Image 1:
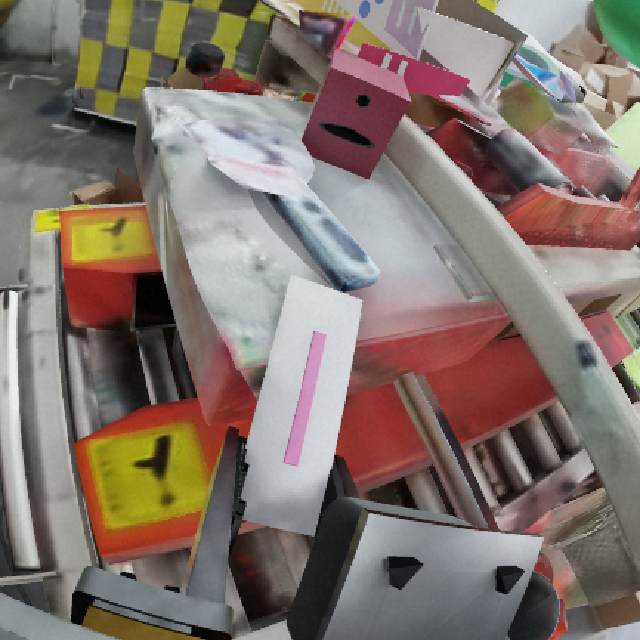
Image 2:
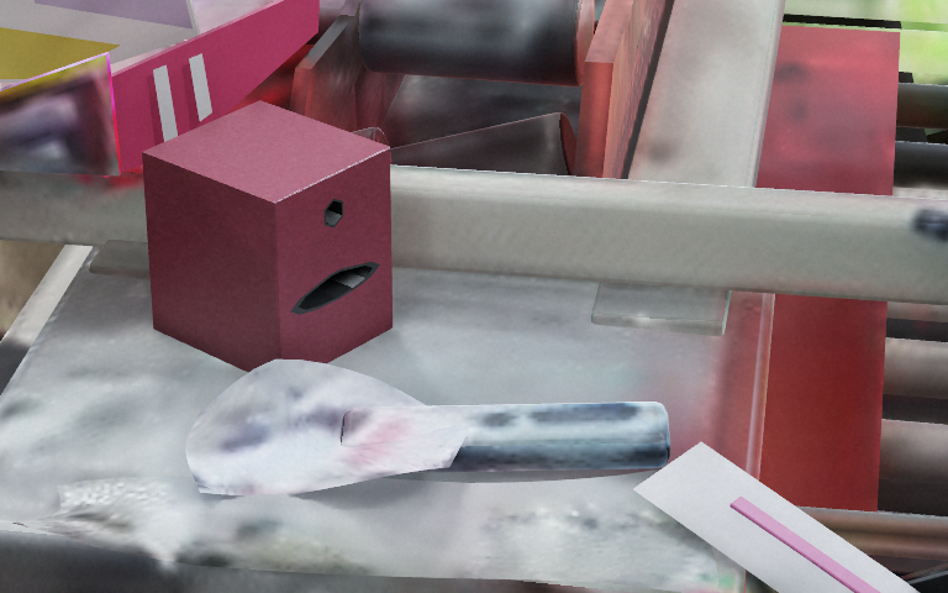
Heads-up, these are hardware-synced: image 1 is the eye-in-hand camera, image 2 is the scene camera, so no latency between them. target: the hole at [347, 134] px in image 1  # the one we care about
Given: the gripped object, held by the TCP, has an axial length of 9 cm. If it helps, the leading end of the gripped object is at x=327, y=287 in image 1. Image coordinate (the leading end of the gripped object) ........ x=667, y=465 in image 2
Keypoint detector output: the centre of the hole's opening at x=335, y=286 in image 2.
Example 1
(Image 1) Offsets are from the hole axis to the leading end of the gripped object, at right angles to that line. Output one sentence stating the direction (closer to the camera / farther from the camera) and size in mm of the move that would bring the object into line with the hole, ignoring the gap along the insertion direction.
Move it 14 mm closer to the camera.
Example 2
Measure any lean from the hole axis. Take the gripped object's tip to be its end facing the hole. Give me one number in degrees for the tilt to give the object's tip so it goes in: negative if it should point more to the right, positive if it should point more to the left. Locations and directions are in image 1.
+4°
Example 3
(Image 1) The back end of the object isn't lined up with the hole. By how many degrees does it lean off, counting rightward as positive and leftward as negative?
-4°
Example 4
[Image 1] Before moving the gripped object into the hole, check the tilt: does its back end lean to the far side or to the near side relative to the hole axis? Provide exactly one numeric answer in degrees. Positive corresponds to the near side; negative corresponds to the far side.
-14
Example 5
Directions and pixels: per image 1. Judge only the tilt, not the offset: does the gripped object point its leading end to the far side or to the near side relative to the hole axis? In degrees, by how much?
near side, 14°
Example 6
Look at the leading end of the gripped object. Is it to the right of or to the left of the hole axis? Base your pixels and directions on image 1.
left
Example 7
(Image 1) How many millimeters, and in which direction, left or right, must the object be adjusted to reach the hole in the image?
3 mm, right
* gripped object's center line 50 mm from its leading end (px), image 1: x=300, y=411
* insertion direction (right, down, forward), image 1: [0.18, -0.75, 0.64]
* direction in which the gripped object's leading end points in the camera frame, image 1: [0.24, -0.87, 0.43]
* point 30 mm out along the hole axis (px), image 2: x=416, y=318
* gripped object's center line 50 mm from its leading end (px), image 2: x=823, y=573
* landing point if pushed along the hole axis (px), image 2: x=341, y=329
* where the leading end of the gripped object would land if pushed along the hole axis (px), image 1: x=341, y=155
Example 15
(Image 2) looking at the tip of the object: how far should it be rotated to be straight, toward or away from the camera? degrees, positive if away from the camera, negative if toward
+9°
